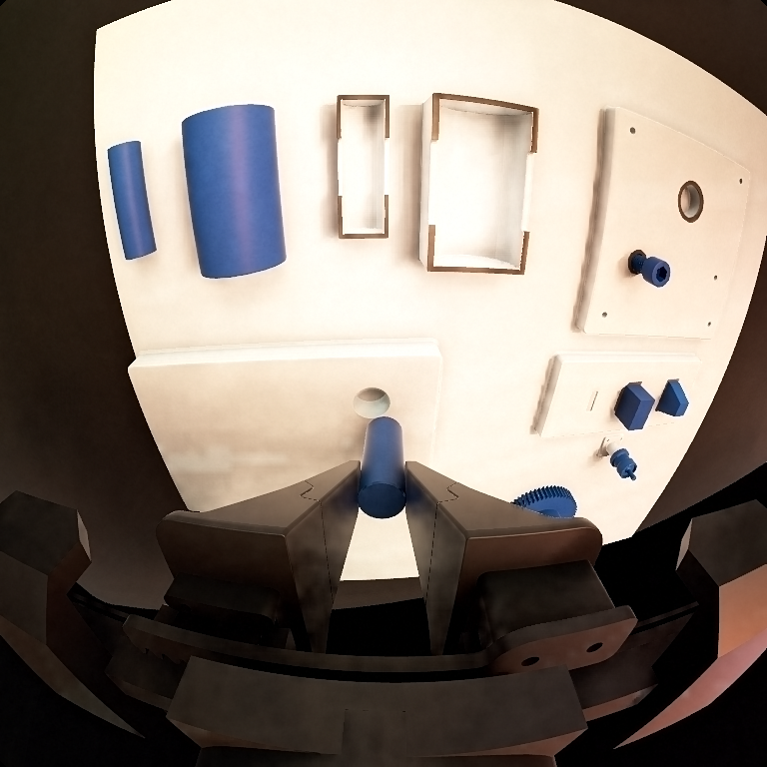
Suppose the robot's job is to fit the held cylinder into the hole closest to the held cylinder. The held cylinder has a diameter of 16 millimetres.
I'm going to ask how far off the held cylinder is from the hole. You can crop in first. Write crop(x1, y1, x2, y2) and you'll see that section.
crop(260, 300, 510, 550)
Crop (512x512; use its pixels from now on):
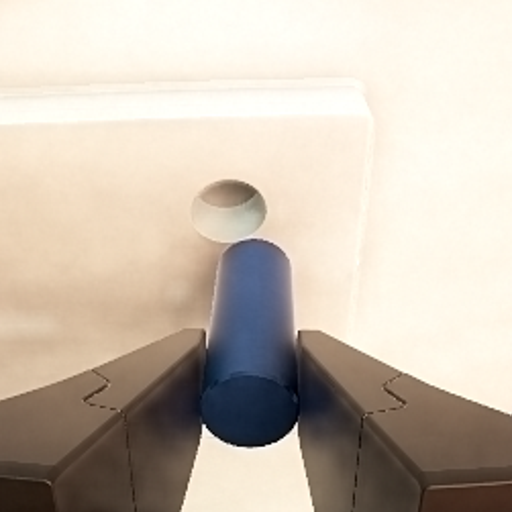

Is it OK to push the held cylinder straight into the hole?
No. Tilt the held cylinder's back end 4° right and 12° to the far side, pivoting on its leading end. Shift the held cylinder 5 mm left and 8 mm to the near side. Then slide it straight in.

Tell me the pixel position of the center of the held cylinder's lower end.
(254, 271)

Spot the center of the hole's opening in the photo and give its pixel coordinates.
(228, 212)

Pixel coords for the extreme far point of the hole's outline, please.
(231, 242)

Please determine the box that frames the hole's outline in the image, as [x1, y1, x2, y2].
[190, 180, 265, 242]

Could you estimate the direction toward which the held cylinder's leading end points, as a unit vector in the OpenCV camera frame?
[0.02, -0.35, 0.94]

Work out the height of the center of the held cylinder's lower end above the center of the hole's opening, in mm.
12

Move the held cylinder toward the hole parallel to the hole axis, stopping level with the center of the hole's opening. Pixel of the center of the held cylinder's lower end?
(251, 238)

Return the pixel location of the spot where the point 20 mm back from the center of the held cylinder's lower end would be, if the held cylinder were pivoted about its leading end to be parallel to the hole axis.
(261, 335)
